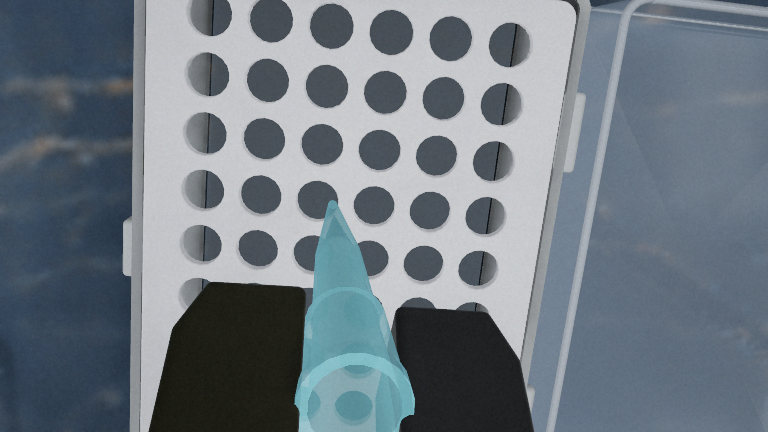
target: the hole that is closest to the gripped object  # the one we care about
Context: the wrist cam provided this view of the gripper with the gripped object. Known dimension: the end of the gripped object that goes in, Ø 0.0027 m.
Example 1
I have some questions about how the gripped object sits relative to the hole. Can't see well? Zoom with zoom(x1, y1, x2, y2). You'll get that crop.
zoom(290, 110, 440, 260)
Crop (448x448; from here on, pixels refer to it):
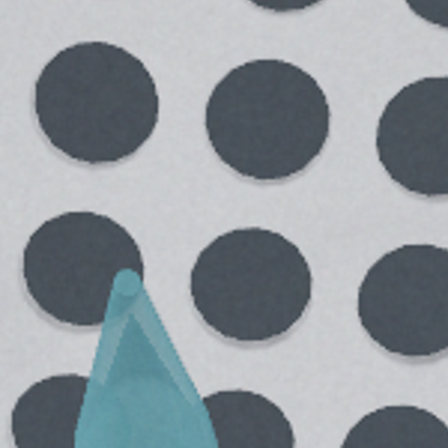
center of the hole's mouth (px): [81, 273]
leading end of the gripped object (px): [127, 282]
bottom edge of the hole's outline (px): [83, 333]
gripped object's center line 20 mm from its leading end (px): [137, 373]
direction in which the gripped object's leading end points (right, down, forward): [-0.10, -0.24, 0.97]

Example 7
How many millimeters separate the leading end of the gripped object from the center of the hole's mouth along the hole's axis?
Hard to tell when looking along the axis: roughly 0 to 10 mm. A look from the side would settle it.

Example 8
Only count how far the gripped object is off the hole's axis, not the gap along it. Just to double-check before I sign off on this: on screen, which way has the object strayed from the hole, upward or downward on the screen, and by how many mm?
Upward, 1 mm

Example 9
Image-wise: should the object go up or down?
Down

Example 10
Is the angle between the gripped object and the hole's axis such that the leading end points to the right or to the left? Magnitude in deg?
5 degrees left
